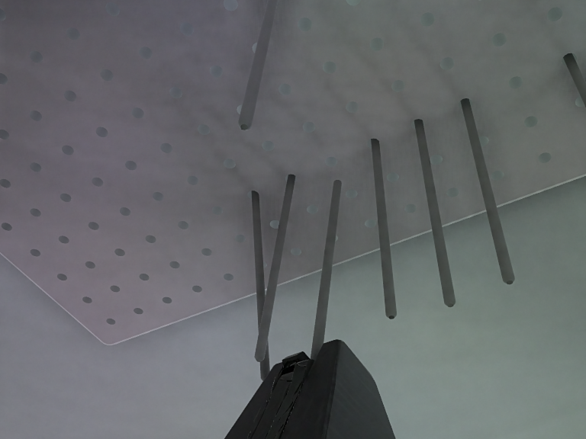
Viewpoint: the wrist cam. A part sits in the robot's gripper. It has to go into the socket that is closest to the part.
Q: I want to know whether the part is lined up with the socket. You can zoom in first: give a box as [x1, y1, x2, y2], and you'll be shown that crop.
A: [240, 130, 440, 330]
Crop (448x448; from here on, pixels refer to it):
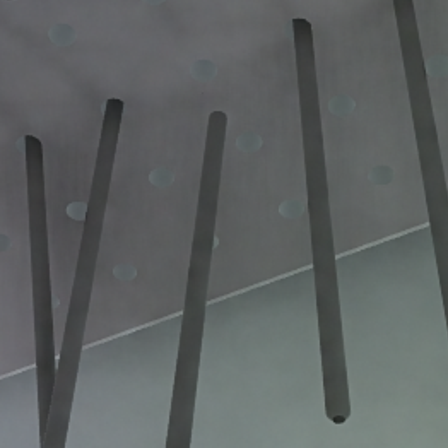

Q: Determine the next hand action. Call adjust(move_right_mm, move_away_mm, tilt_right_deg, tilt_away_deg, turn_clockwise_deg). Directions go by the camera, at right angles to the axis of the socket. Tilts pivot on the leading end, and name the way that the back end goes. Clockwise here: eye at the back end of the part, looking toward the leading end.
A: adjust(-1.5, 0.0, 3, 4, 0)
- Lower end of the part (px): [218, 114]
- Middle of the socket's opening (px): [203, 70]
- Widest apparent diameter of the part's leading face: 18 px
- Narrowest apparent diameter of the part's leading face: 15 px
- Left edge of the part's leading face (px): [209, 114]
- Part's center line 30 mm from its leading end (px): [191, 337]
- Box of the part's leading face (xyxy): [209, 107, 227, 122]
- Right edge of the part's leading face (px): [227, 115]
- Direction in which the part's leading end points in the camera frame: [0.12, -0.60, 0.79]
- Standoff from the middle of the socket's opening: 6.8 mm
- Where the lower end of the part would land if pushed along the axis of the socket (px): [219, 70]
